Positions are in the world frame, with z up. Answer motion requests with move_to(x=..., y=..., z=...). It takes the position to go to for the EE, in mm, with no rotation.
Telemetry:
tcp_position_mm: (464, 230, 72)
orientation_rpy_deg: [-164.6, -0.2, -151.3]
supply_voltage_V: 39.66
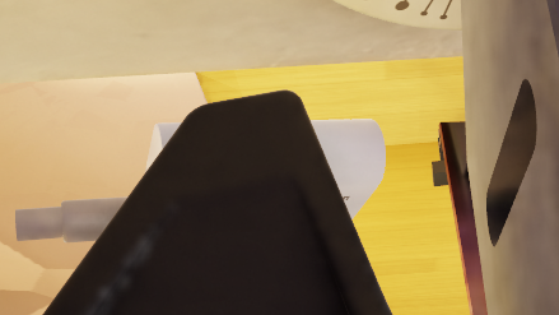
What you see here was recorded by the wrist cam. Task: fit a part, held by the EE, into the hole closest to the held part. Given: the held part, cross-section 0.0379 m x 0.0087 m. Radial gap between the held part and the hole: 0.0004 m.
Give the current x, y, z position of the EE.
(464, 230, 72)
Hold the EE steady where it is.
move_to(x=464, y=230, z=72)
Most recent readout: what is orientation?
[-164.6, -0.2, -151.3]
